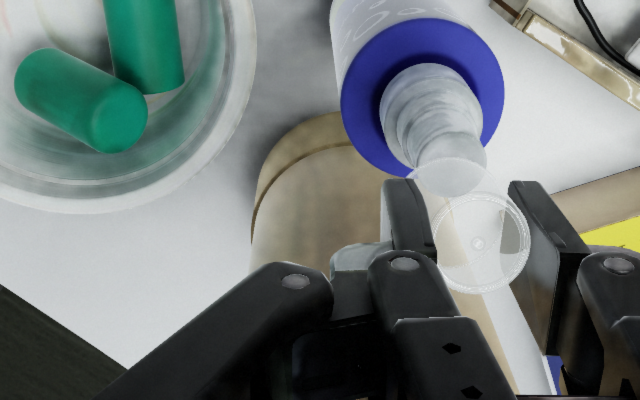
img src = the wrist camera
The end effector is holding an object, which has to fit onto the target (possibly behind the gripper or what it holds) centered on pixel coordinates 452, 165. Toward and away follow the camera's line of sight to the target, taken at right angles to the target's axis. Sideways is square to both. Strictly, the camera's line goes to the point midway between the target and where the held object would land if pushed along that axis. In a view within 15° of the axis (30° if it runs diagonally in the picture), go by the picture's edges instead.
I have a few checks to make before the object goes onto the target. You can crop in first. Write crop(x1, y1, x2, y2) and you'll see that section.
crop(260, 40, 600, 380)
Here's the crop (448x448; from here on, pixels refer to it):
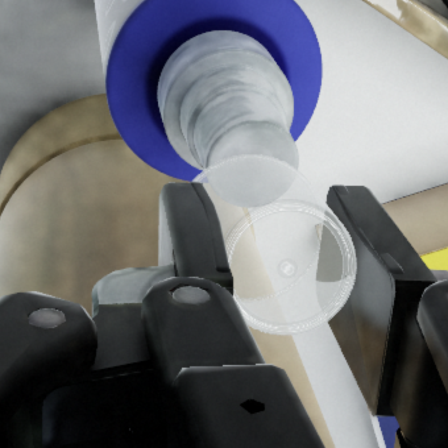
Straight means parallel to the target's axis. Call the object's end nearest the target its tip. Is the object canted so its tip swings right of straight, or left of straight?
Left
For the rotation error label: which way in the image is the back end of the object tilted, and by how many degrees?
Right, 6°
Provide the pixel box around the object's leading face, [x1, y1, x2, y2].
[173, 153, 324, 302]
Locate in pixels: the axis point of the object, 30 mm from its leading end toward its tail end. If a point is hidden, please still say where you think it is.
(283, 264)
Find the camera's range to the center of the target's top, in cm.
19.1 cm
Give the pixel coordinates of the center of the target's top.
(253, 165)
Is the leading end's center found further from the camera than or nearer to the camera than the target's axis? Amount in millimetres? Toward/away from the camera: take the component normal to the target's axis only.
further, 7.8 mm
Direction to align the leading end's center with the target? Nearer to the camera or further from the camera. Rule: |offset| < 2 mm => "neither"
nearer
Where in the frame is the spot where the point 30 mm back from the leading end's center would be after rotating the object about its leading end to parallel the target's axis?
(281, 312)
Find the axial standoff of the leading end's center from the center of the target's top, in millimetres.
7.9 mm
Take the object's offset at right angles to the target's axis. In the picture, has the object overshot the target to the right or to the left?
It has overshot to the left.
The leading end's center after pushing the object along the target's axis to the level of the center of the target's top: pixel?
(242, 211)
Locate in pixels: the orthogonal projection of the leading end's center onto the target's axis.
(260, 182)
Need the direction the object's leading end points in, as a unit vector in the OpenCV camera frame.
[-0.01, -0.16, 0.99]
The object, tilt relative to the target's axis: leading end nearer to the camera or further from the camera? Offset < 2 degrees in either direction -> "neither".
further
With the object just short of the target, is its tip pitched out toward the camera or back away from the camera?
Back away from the camera
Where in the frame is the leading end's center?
(248, 229)
